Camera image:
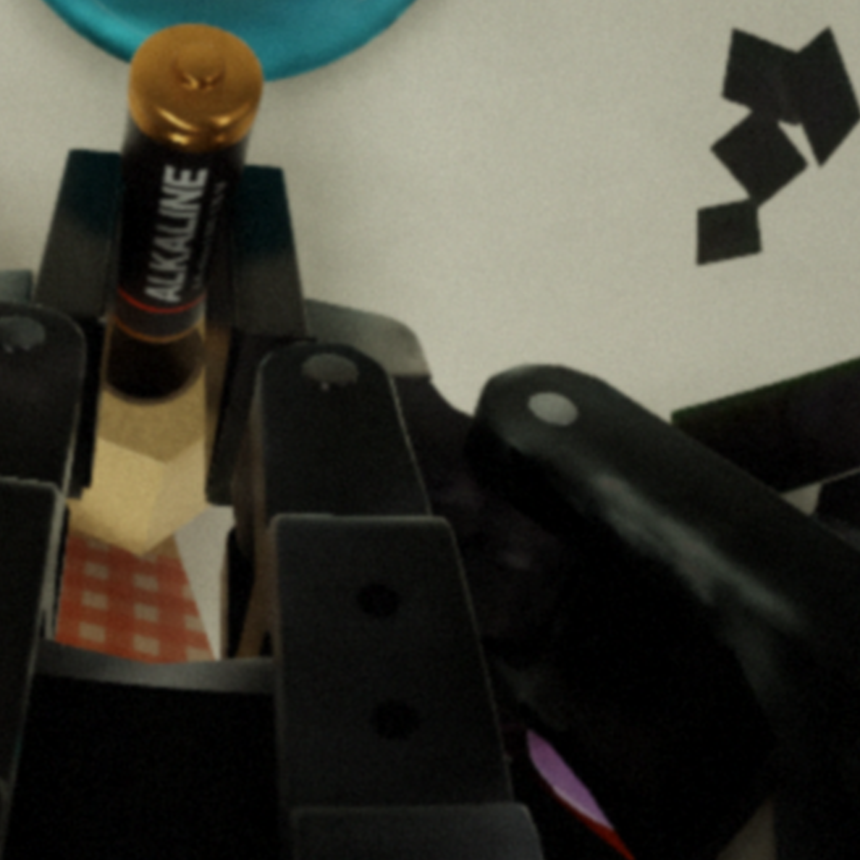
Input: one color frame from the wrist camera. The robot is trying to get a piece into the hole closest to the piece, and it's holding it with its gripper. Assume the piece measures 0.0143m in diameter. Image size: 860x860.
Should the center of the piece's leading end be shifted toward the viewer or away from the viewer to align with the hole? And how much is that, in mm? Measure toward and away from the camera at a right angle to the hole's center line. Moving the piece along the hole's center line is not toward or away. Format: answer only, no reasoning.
7.0 mm away
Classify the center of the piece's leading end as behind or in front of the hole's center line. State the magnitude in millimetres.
7.0 mm in front
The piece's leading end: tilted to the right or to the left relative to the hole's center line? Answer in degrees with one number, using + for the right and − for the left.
0
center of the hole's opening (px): [146, 352]
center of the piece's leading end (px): [156, 299]
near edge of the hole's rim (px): [138, 398]
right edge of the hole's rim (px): [198, 360]
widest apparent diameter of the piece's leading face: 101 px
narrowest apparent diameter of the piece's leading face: 88 px
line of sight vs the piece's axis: 29°
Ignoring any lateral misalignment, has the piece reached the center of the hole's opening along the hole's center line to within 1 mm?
no
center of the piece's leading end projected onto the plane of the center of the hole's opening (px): [141, 389]
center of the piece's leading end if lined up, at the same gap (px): [161, 258]
